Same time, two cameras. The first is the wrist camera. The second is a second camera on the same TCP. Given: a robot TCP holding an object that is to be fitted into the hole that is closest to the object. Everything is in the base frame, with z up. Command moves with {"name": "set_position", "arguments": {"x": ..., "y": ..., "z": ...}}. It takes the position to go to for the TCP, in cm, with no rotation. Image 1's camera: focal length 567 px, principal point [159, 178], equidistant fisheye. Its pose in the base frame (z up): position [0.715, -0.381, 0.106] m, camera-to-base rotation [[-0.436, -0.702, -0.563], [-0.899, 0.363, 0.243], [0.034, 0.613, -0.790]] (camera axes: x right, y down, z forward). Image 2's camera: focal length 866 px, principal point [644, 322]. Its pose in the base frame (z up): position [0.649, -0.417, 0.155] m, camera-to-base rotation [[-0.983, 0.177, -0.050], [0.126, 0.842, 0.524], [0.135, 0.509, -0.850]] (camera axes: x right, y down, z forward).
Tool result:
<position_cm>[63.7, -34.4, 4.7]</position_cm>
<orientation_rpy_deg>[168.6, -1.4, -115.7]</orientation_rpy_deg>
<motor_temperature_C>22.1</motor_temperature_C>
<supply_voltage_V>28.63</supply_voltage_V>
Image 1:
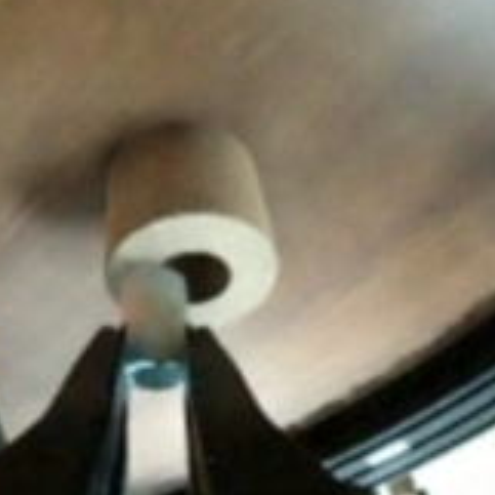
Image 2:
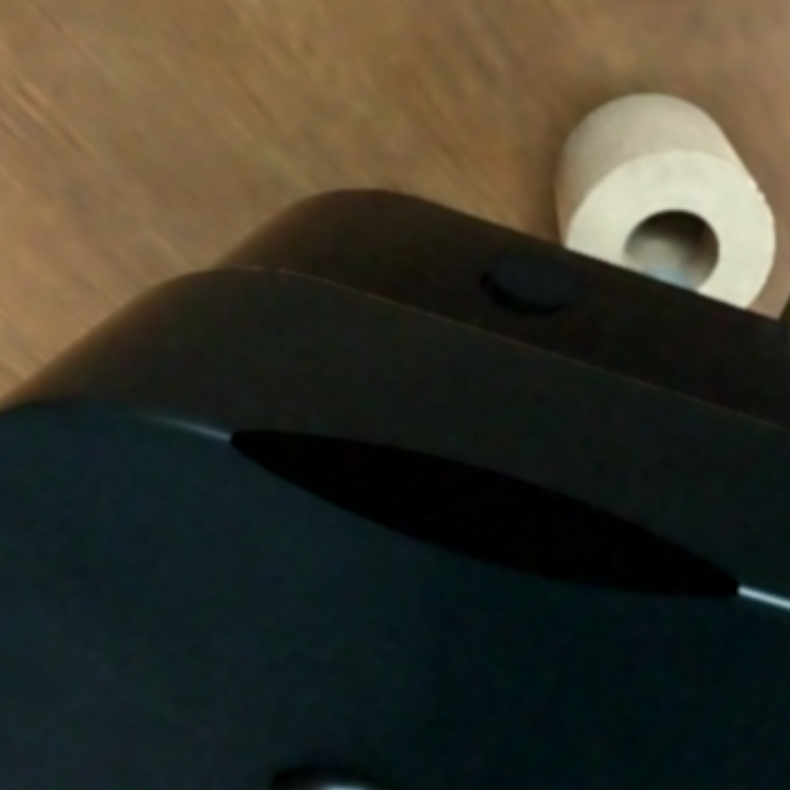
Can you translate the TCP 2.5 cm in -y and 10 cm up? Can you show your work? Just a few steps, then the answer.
Now at [63.7, -34.4, 4.7]
Move by [0.0, -2.5, 10.0]
x: 63.7 + 0.0 = 63.7
y: -34.4 - 2.5 = -36.9
z: 4.7 + 10.0 = 14.7
Answer: {"name": "set_position", "arguments": {"x": 63.7, "y": -36.9, "z": 14.7}}
